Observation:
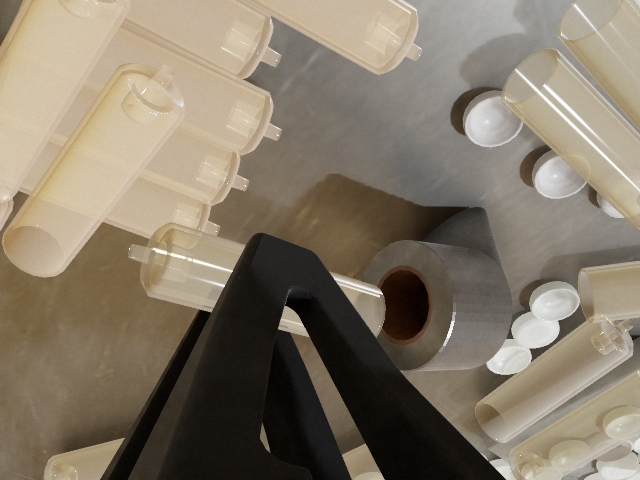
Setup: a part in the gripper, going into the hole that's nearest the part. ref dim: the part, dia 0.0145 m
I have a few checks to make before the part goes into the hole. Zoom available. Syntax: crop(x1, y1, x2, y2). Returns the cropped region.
crop(110, 130, 460, 480)
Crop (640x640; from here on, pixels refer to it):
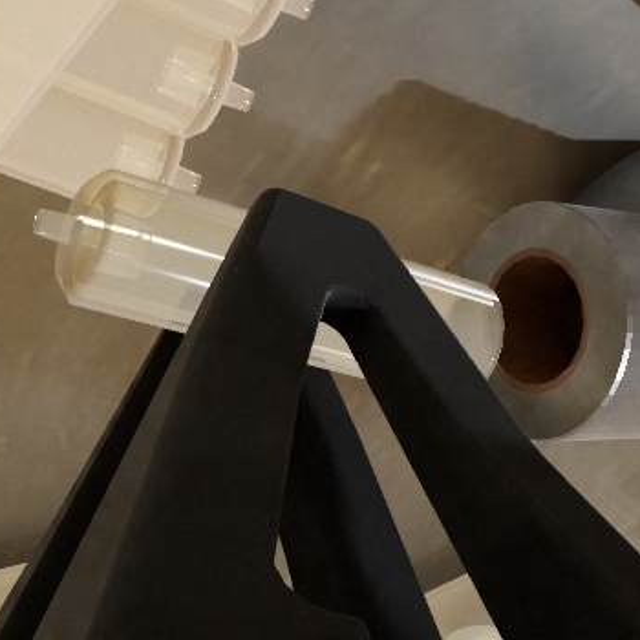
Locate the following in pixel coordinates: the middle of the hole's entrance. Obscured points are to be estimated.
(533, 320)
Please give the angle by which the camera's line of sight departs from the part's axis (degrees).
55.4
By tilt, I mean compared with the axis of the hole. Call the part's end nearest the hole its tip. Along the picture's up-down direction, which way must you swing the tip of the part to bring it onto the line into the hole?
Upward
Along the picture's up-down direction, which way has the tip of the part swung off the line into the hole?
Downward
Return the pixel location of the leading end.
(468, 342)
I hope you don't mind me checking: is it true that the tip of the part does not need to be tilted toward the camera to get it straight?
Yes
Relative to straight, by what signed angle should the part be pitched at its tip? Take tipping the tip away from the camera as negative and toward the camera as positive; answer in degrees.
-9.7°
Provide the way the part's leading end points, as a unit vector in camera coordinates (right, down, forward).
[0.83, 0.28, 0.49]
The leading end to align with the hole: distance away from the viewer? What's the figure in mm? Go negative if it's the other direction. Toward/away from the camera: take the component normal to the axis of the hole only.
-7.3
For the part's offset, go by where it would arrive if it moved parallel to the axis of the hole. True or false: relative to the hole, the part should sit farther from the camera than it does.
False
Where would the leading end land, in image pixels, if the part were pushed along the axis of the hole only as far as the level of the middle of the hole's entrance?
(487, 343)
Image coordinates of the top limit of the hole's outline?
(535, 255)
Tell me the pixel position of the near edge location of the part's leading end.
(505, 342)
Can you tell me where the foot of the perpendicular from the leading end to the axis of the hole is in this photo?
(514, 319)
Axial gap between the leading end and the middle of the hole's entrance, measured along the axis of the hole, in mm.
3.3 mm
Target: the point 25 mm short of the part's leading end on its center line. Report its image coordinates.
(288, 291)
